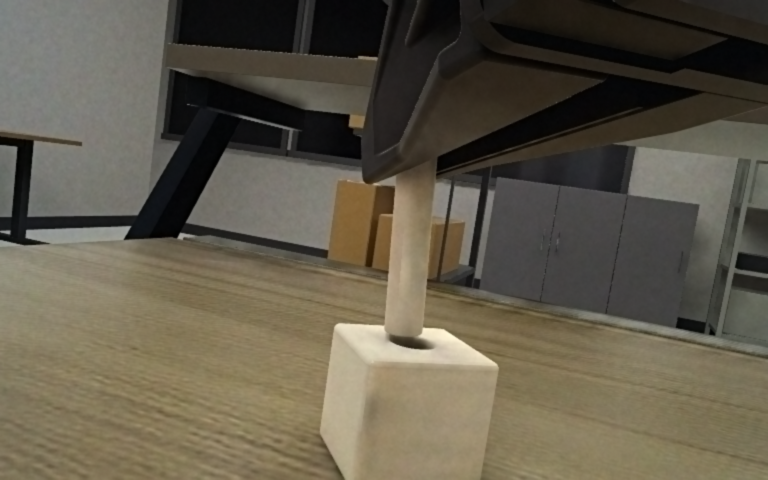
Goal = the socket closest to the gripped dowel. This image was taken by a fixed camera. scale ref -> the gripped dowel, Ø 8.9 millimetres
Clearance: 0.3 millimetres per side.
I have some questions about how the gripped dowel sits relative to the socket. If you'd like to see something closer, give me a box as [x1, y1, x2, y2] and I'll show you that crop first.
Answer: [330, 170, 530, 370]
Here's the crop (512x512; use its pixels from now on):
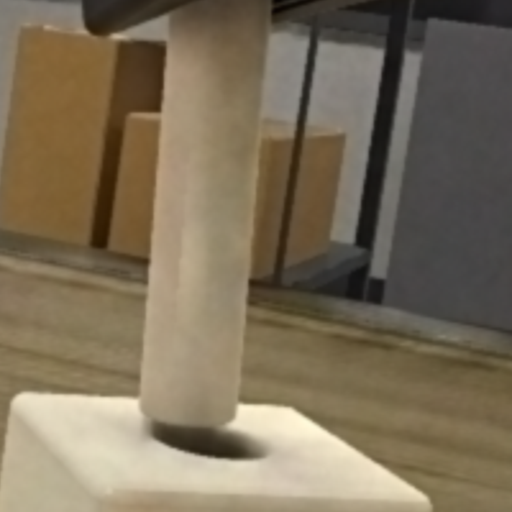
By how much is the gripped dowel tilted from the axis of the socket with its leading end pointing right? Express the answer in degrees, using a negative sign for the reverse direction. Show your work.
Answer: Leading end at (187, 414)
30 mm back along its center line: (214, 84)
If it were straight, that would be at (236, 86)
The difference has a component of 22.0 px left
At about 11.32 px/mm, that's 22.0 / 11.32 = 1.9 mm
Its back end leans asin(1.9 / 30) = 4° that way, so its leading end points right
Answer: 4
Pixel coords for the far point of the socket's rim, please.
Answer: (213, 425)
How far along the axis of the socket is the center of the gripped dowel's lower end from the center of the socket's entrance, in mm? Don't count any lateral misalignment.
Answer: 1.5 mm
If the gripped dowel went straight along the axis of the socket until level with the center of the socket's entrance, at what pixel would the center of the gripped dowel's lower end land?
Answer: (184, 430)
